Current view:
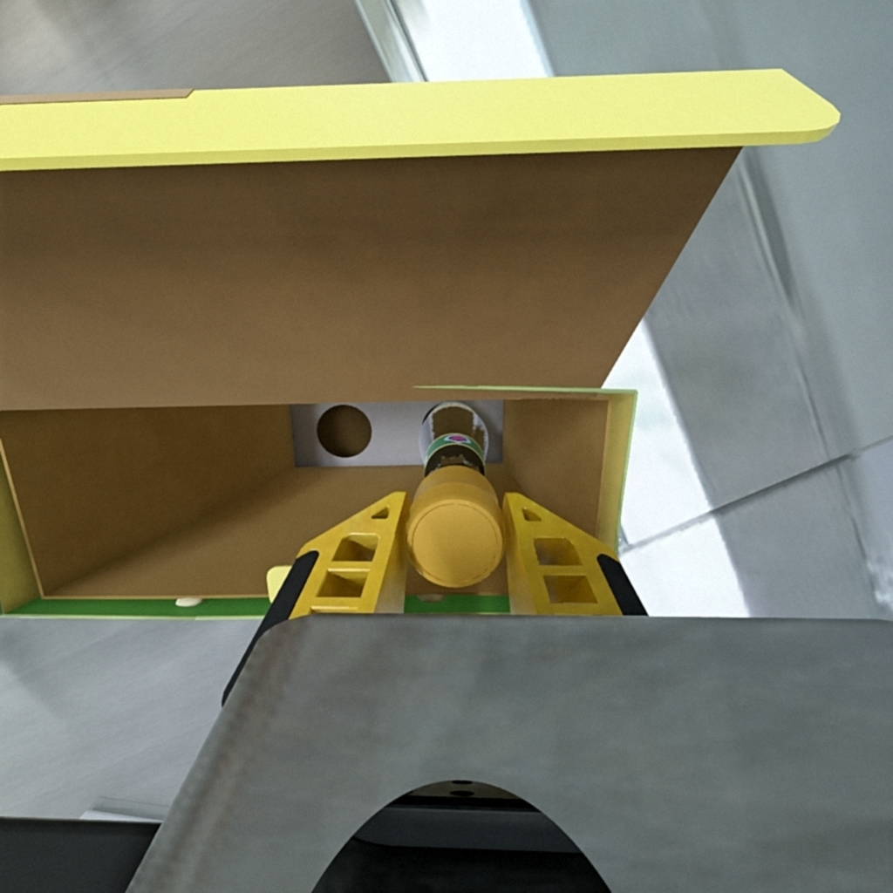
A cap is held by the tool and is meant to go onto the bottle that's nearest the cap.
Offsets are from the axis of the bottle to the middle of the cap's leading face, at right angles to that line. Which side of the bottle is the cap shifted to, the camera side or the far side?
The camera side, 1.7 mm.
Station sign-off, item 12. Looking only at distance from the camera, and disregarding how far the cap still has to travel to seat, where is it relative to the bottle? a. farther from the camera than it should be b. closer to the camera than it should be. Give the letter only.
b
